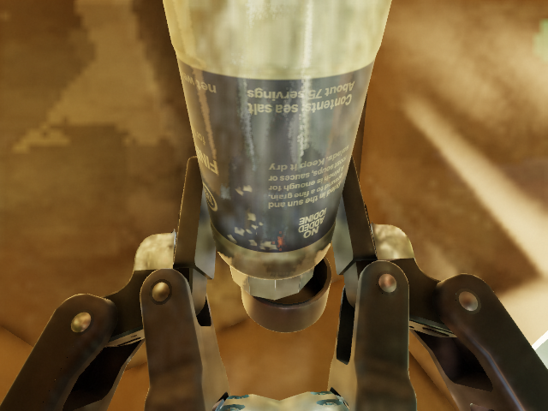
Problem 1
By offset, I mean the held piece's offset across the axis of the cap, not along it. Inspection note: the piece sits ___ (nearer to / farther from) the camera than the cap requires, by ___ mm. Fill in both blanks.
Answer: Nearer to, 4 mm
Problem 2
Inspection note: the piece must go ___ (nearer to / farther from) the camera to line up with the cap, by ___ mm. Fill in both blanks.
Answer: Farther from, 4 mm
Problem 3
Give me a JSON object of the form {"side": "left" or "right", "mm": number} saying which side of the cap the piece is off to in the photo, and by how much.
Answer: {"side": "left", "mm": 6}
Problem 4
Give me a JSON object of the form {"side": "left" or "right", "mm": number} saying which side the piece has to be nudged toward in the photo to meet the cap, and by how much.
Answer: {"side": "right", "mm": 6}
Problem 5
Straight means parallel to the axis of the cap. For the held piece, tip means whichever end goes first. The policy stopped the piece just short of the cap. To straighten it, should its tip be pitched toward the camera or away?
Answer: Its tip should be pitched toward the camera.
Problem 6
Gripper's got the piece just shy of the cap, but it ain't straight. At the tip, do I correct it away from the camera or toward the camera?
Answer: Toward
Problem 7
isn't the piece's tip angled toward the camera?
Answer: no
